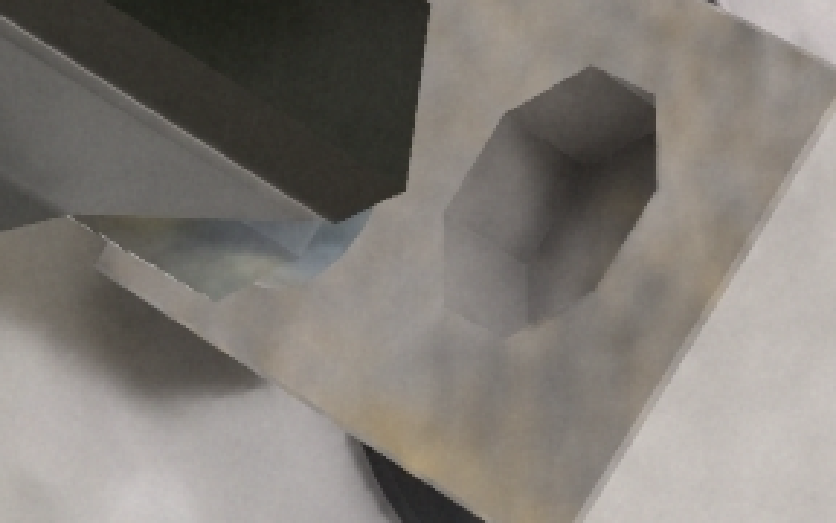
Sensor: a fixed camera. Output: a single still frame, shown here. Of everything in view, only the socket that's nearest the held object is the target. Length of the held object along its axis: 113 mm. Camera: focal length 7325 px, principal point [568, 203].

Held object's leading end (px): [312, 202]
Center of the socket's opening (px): [548, 200]
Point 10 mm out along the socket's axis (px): [483, 159]
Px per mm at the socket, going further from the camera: 5.3
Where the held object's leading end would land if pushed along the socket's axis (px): [412, 264]

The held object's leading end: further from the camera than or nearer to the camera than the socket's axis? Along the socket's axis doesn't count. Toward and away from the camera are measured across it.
Further

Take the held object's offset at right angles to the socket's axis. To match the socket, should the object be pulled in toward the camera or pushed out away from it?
Pulled in
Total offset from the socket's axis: 21 mm
